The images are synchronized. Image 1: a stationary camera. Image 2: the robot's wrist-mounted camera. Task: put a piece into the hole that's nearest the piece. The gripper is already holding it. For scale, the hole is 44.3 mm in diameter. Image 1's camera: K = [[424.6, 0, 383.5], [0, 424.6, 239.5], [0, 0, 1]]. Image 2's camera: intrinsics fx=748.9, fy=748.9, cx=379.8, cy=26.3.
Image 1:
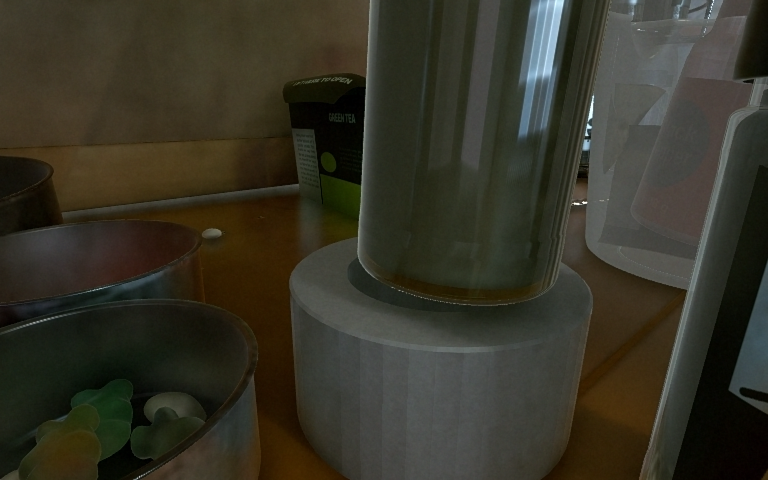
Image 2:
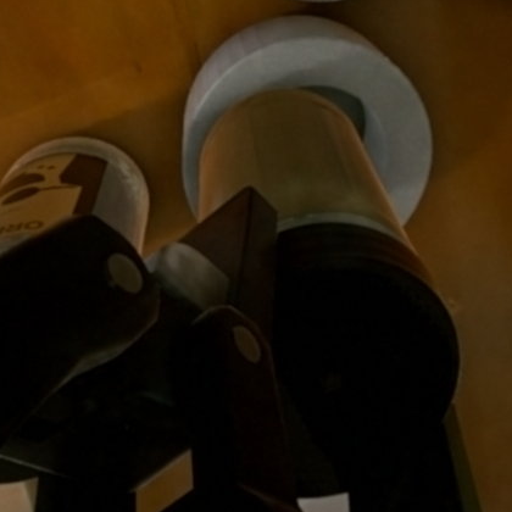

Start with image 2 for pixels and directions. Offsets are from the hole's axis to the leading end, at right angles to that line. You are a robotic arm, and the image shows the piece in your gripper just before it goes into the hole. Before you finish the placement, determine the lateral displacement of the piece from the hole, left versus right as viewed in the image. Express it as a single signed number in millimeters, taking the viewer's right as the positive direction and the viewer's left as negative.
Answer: -8.0 mm
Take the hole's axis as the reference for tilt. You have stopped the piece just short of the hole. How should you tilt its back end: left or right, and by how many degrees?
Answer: Right, 2°
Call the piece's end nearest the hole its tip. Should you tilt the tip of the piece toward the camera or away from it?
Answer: away
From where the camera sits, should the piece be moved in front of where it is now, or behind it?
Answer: behind
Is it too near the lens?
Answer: Yes
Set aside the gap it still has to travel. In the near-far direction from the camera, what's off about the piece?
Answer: It's too near the camera.
